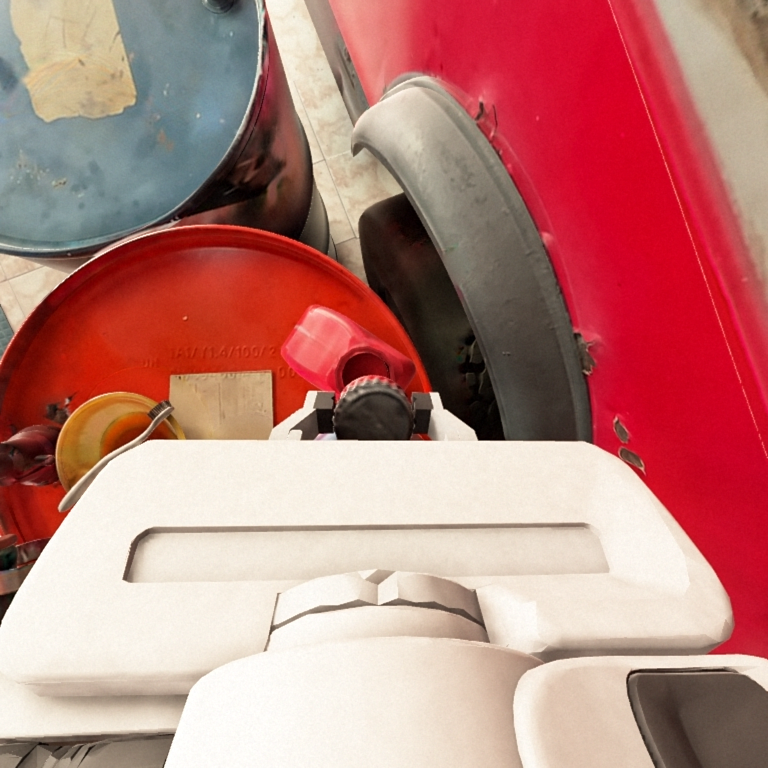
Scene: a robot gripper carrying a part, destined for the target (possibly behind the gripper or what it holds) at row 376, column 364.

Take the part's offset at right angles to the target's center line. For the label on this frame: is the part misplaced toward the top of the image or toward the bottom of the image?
Bottom
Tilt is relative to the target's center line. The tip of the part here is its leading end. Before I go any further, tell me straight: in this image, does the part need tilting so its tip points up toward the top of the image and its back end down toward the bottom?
No
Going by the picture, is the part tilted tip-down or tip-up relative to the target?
tip-up
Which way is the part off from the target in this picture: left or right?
right
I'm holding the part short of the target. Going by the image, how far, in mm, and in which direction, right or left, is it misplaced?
6 mm, right
